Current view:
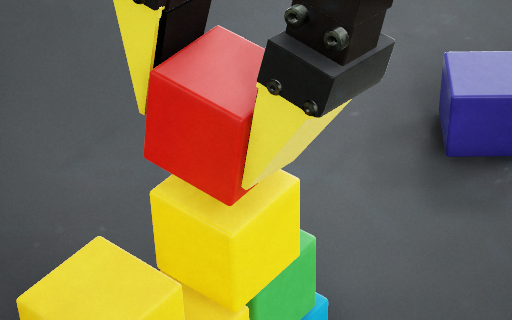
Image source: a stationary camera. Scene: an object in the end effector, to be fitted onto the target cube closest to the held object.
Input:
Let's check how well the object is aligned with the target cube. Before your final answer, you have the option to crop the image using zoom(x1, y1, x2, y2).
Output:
zoom(70, 0, 340, 270)
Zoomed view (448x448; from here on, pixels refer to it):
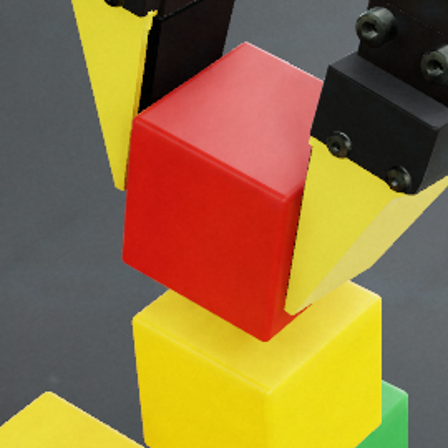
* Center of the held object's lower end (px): (246, 260)
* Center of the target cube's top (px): (257, 306)
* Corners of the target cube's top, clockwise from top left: (127, 317), (246, 225), (385, 295), (268, 394)
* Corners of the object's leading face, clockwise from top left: (118, 262), (229, 180), (371, 257), (265, 347)
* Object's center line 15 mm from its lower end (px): (255, 189)
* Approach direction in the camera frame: [0.02, 0.76, 0.64]
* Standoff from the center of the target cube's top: 5 mm
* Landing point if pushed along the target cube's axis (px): (247, 285)
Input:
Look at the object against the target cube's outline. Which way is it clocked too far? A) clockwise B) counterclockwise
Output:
B
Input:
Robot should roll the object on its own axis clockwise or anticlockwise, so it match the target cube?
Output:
clockwise
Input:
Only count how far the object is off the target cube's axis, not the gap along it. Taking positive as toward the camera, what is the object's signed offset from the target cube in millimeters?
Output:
-5 mm
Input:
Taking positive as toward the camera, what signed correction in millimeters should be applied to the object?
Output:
+5 mm
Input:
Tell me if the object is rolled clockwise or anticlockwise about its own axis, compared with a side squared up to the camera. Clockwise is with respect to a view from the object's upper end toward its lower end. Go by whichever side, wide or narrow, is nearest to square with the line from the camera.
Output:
Clockwise
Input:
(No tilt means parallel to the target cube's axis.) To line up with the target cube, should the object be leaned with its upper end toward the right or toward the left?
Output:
Its upper end should be leaned toward the left.
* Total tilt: 8°
